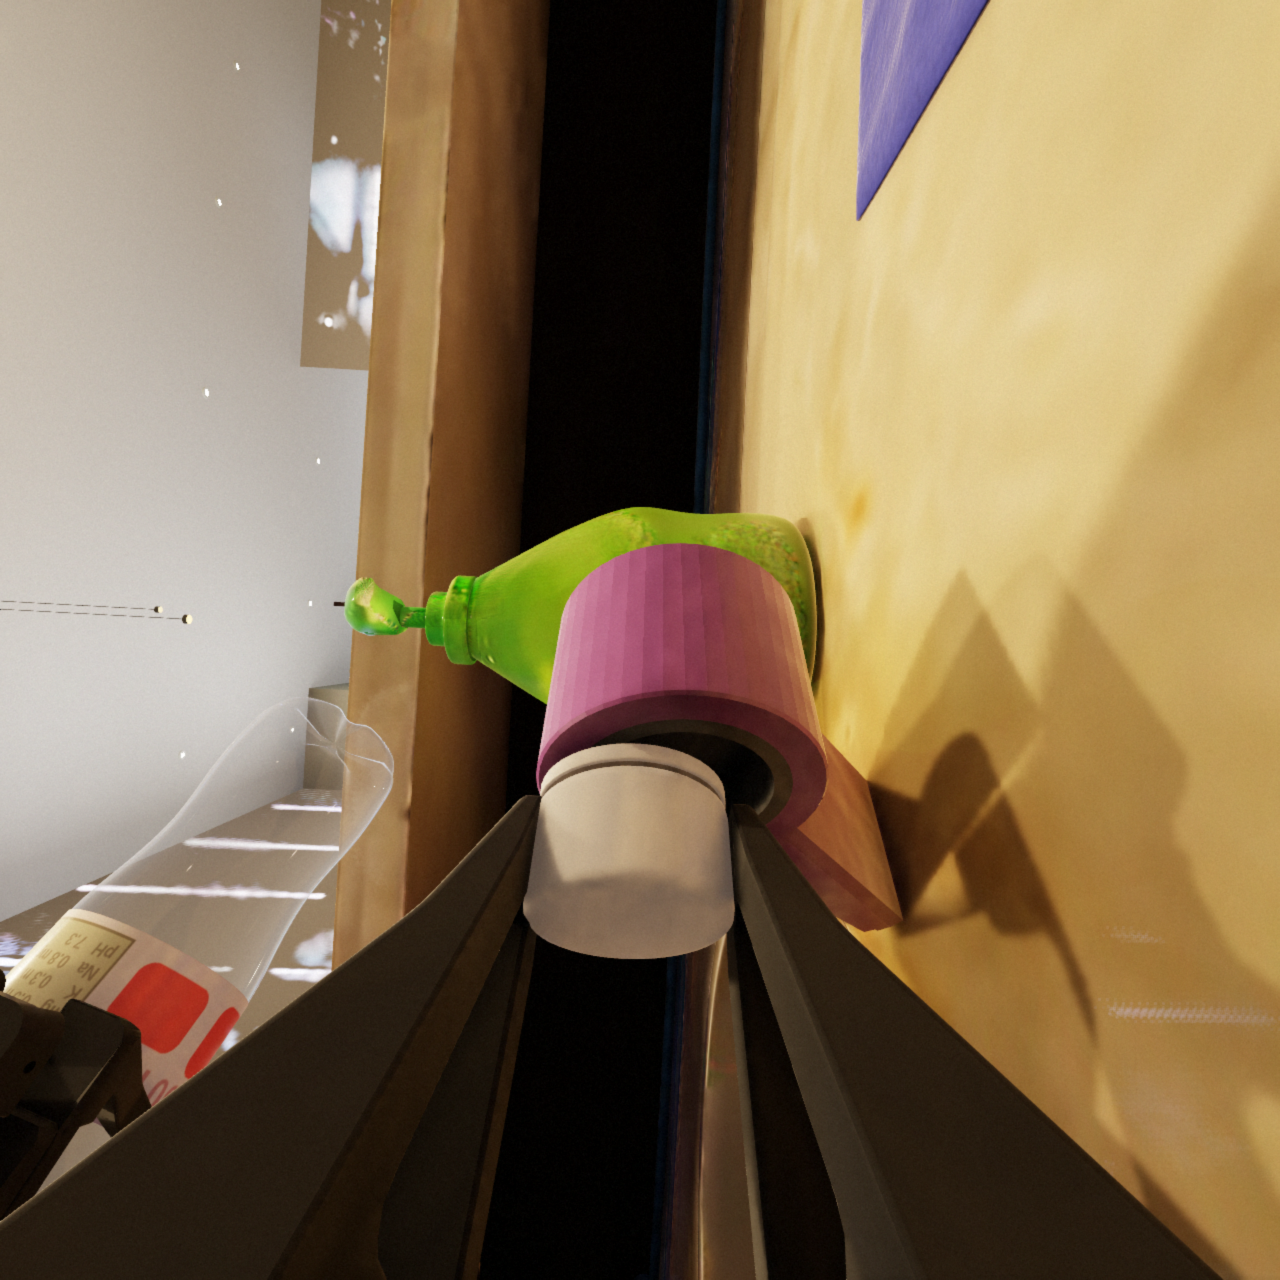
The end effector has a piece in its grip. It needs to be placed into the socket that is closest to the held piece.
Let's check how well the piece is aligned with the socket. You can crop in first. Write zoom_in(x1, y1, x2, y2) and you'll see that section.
zoom_in(310, 480, 860, 1030)
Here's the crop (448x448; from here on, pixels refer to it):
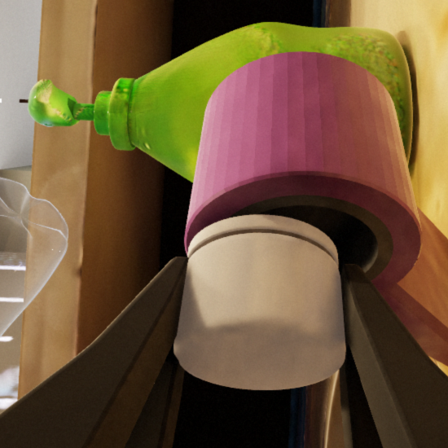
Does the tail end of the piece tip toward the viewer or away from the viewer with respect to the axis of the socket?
away
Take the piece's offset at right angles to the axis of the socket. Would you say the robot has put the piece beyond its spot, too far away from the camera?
No
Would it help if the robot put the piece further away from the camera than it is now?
Yes
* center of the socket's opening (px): (302, 252)
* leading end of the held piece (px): (262, 256)
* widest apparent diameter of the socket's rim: 151 px
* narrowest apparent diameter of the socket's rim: 86 px
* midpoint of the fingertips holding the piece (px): (265, 283)
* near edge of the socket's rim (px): (304, 205)
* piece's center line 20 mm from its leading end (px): (259, 354)
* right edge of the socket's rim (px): (377, 253)
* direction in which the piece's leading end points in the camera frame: [0.02, -0.72, 0.69]
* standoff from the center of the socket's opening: 2.4 mm
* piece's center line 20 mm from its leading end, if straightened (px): (259, 352)
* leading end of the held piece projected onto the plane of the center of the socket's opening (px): (263, 246)
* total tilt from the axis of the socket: 3°
